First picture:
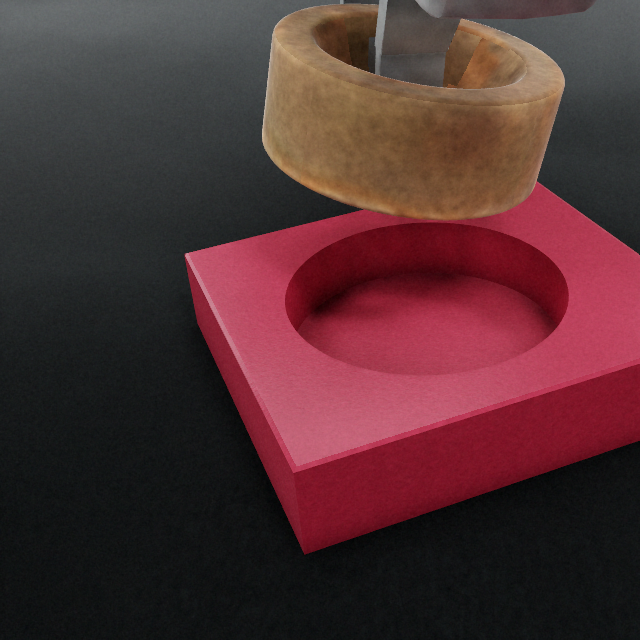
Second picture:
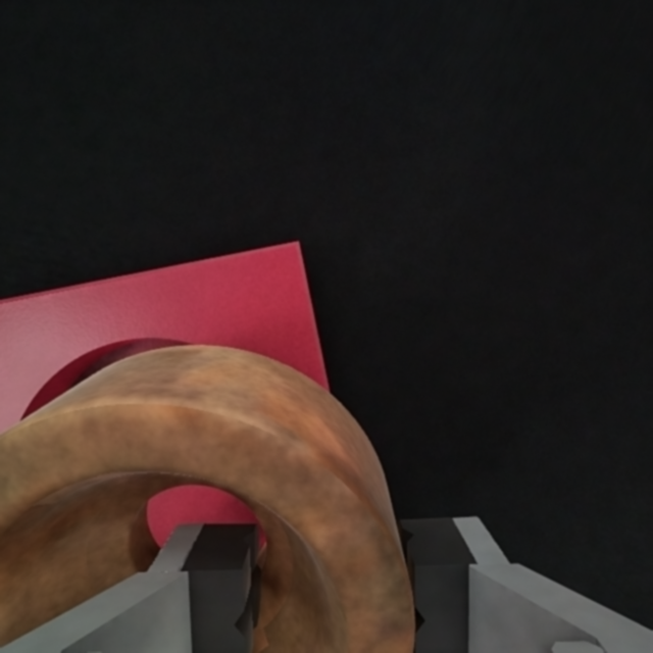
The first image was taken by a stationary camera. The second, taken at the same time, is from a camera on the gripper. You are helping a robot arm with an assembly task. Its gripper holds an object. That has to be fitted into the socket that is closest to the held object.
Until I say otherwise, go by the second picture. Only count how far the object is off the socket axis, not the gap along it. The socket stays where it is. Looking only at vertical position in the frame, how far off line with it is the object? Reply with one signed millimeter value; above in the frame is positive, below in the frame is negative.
+1.2 mm
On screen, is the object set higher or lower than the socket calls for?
higher
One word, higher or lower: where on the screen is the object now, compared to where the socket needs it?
higher
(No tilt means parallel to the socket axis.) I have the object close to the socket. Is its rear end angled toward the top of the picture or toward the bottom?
Bottom
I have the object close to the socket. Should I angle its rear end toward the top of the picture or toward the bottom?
Top
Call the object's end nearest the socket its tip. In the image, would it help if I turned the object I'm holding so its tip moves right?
No
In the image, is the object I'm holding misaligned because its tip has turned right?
Yes
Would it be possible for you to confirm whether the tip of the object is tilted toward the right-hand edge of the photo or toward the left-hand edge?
It is tilted toward the right-hand edge.
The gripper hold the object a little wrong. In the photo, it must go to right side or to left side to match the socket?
Left side
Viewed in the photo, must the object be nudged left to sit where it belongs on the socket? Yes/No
Yes
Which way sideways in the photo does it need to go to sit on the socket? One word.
left
